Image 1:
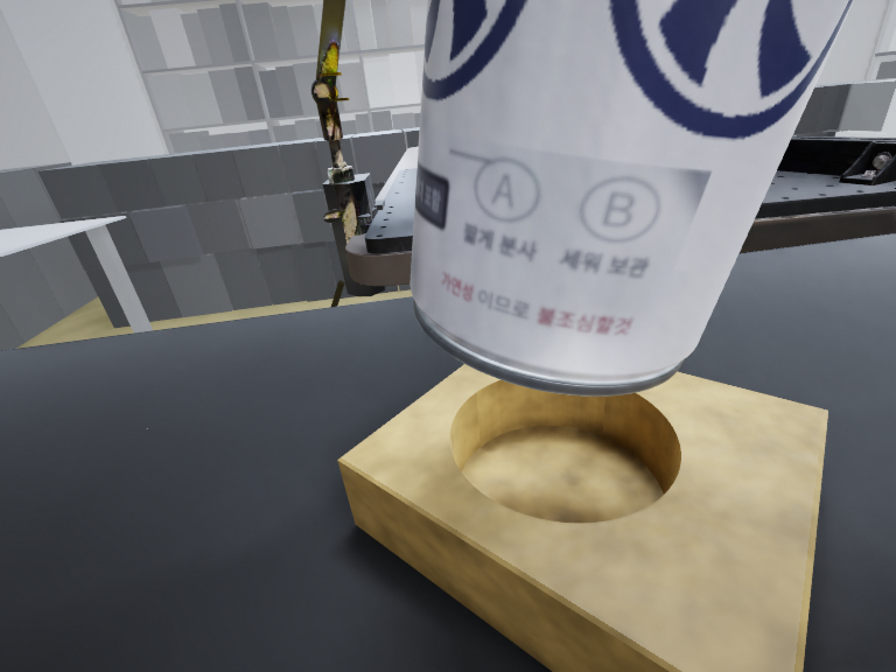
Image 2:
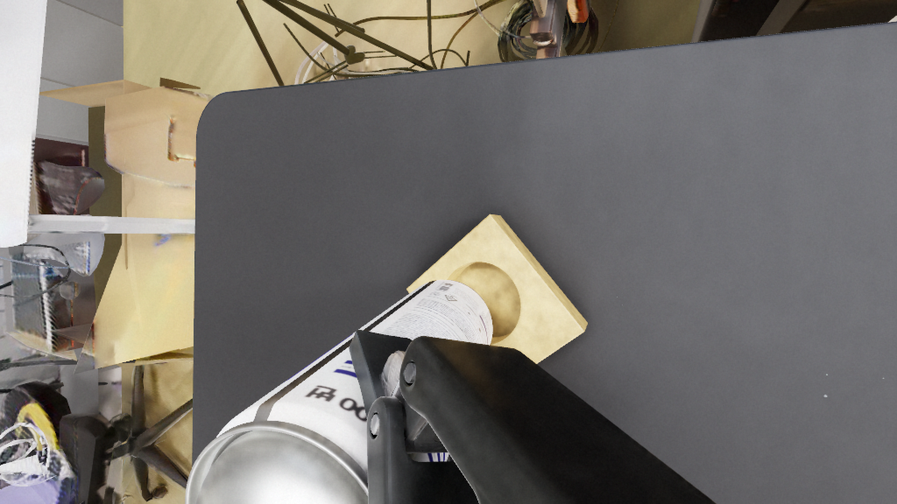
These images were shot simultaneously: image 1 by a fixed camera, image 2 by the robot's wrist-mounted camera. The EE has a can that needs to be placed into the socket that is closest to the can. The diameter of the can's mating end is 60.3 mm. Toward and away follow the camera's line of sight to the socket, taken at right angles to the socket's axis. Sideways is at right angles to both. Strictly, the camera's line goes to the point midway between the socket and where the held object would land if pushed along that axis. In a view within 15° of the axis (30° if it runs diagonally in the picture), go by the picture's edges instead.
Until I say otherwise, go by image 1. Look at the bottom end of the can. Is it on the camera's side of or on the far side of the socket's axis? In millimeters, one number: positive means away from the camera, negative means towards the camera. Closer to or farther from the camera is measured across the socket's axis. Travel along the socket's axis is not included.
-9.2
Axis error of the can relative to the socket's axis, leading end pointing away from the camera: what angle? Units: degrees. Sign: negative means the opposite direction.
0
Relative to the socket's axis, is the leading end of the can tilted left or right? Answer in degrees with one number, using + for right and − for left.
-11
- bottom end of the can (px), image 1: [543, 316]
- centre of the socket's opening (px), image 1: [558, 430]
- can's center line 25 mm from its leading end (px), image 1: [570, 204]
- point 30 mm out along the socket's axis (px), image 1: [561, 337]
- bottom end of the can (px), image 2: [447, 323]
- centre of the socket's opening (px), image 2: [479, 303]
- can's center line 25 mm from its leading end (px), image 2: [437, 336]
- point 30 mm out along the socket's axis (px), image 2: [464, 311]
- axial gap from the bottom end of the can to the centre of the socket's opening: 40.0 mm
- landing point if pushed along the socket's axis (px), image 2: [469, 311]
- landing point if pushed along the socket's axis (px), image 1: [541, 452]
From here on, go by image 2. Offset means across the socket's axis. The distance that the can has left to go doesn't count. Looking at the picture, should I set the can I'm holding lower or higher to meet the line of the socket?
higher
